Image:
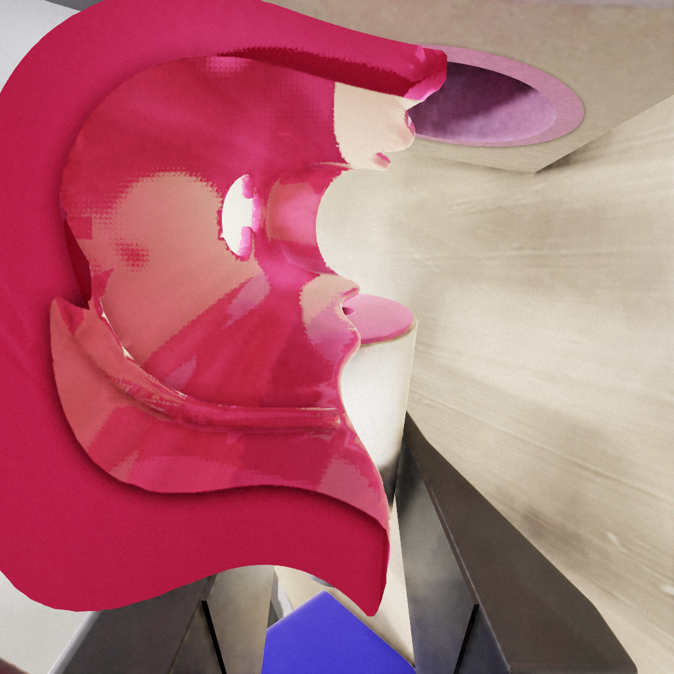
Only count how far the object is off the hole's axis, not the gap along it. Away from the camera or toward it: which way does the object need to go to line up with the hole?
away

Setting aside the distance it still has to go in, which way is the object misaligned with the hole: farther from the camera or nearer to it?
Nearer

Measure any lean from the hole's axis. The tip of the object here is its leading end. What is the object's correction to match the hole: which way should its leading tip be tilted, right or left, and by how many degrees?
Right, 11 degrees

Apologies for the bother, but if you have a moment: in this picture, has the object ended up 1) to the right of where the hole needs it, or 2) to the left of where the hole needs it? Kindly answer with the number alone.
2

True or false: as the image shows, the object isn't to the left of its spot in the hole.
False
